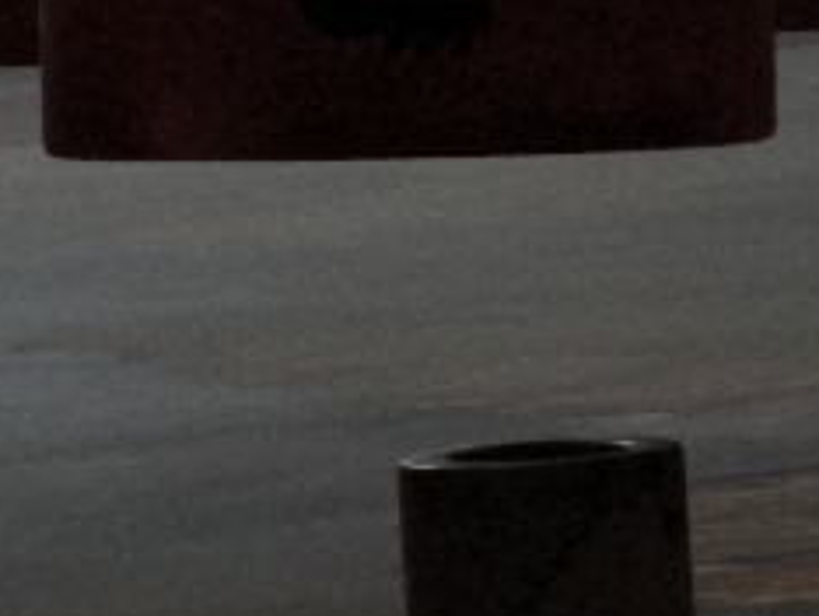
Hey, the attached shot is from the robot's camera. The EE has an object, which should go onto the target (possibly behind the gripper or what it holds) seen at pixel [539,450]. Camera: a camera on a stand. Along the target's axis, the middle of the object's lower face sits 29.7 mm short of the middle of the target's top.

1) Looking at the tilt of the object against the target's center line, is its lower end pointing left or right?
left
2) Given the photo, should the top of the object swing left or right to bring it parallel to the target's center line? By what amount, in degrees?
left, 3°
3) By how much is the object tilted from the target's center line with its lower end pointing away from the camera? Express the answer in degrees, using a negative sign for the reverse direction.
-1
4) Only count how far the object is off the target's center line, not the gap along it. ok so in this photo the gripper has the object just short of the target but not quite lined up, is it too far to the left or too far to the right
too far to the left
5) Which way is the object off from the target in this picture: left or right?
left
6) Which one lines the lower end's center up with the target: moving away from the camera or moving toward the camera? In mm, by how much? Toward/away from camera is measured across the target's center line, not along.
Can't tell exactly from this view: somewhere between 12.0 mm toward and 3.0 mm away. A closer look or another angle would help.
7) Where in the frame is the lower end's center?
(409, 148)
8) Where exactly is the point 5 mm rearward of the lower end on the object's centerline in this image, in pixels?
(408, 95)
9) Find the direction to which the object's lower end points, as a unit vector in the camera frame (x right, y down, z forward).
[0.02, 0.99, 0.11]
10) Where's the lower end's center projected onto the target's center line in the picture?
(518, 141)
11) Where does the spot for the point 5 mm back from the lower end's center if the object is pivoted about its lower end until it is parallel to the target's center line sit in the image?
(406, 95)
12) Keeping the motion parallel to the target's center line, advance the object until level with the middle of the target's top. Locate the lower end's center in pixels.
(431, 457)
